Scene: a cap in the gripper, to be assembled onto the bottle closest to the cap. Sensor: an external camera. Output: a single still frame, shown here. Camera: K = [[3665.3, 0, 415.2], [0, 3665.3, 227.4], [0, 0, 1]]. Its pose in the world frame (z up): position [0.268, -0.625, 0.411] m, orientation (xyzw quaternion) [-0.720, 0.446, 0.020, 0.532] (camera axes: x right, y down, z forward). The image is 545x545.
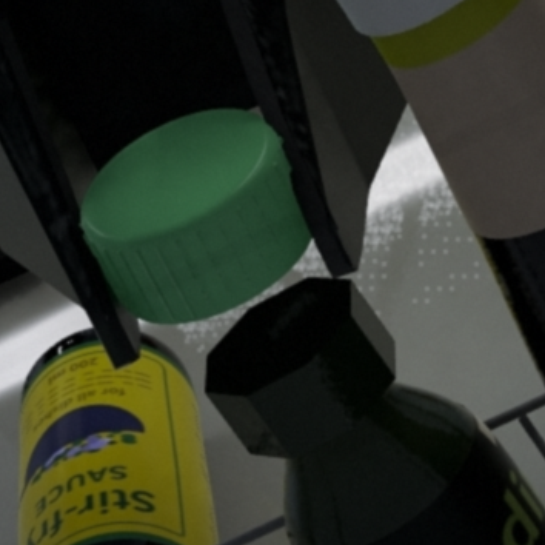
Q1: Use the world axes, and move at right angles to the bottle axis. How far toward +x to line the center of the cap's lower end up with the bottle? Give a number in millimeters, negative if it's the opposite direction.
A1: -0.4
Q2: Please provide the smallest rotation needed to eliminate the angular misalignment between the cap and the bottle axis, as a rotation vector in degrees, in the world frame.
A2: [-8, -3, 0]
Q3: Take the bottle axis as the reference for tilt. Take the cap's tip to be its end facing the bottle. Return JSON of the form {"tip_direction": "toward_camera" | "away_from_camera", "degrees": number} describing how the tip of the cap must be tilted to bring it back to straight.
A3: {"tip_direction": "toward_camera", "degrees": 6}
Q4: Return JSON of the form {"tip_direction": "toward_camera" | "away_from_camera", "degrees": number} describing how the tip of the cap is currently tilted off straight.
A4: {"tip_direction": "away_from_camera", "degrees": 6}
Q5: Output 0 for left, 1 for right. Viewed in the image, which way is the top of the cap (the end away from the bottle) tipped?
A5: 1
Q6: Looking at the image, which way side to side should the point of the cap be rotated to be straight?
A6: Right
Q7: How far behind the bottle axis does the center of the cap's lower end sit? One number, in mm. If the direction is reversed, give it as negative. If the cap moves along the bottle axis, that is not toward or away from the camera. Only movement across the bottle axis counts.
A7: +0.9
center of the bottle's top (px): [276, 335]
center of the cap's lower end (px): [219, 254]
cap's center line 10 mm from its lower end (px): [194, 208]
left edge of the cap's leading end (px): [123, 309]
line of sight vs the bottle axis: 64 degrees
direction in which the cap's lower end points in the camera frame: [0.38, 0.76, 0.52]
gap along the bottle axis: 18.0 mm
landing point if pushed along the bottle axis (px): [275, 333]
